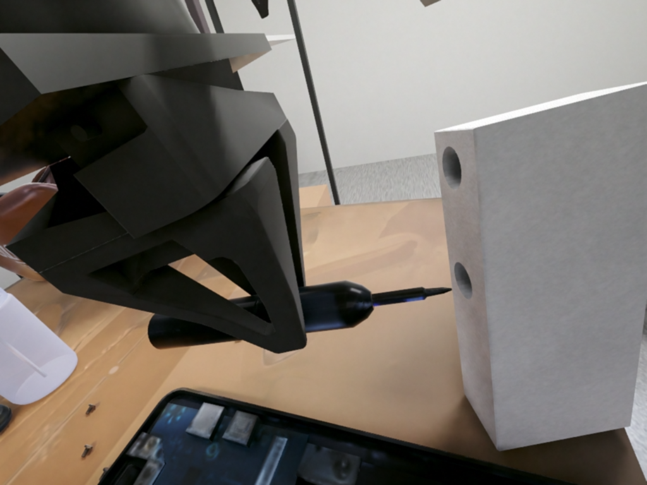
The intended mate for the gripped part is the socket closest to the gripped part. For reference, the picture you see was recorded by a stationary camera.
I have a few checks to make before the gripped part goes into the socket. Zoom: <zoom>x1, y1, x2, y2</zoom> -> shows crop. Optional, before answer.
<zoom>360, 220, 520, 380</zoom>
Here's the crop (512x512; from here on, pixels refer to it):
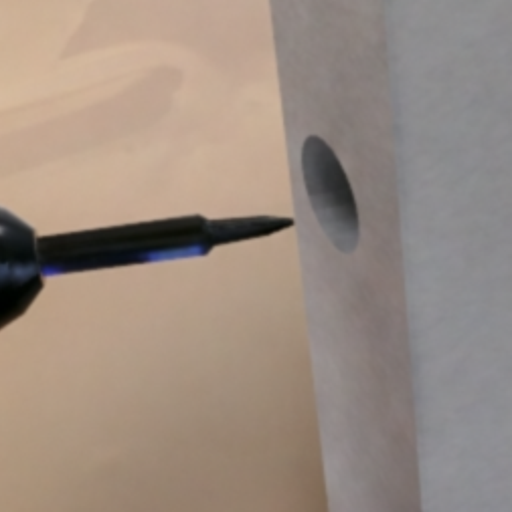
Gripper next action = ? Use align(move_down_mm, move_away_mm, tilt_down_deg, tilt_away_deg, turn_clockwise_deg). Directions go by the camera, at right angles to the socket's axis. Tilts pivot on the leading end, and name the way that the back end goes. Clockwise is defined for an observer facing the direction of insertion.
align(-2.1, -1.0, 5, -10, 0)
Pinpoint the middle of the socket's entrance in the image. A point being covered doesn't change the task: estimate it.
(328, 193)
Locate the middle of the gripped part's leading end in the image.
(293, 221)
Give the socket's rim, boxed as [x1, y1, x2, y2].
[301, 135, 359, 254]
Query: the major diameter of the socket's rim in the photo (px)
125 px
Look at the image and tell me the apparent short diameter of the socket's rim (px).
43 px
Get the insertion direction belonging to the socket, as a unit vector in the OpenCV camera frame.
[0.97, -0.23, -0.06]
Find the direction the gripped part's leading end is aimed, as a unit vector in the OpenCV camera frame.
[0.95, -0.19, -0.25]
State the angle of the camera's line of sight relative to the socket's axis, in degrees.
71°
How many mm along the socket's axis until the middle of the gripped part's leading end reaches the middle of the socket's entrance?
4 mm
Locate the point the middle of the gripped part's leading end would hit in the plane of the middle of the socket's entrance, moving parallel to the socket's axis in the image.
(331, 213)
